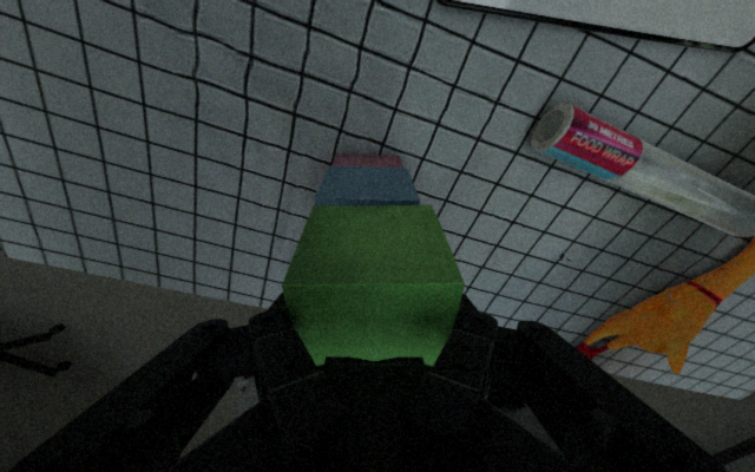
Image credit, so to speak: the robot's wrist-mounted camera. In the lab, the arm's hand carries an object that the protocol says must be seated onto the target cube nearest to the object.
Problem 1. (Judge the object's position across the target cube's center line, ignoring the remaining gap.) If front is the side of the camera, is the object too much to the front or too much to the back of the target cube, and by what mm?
Too much to the front, 3.5 mm.
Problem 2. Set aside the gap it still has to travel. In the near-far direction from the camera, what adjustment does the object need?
Move it farther from the camera.
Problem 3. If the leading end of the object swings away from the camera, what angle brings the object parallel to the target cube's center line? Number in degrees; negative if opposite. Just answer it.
1.0
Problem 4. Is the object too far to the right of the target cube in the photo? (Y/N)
Y
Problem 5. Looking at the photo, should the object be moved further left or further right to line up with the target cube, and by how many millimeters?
Further left, 5.0 mm
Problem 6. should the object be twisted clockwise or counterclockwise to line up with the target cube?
clockwise
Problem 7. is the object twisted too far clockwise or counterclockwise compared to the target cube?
counterclockwise
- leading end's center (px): (373, 250)
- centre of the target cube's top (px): (366, 245)
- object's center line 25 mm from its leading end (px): (373, 275)
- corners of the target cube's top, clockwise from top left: (312, 197), (421, 200), (409, 284), (319, 282)
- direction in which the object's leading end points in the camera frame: [-0.02, -0.54, 0.84]
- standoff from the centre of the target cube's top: 12.3 mm
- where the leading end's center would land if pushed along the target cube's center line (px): (372, 241)
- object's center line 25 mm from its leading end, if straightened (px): (373, 274)
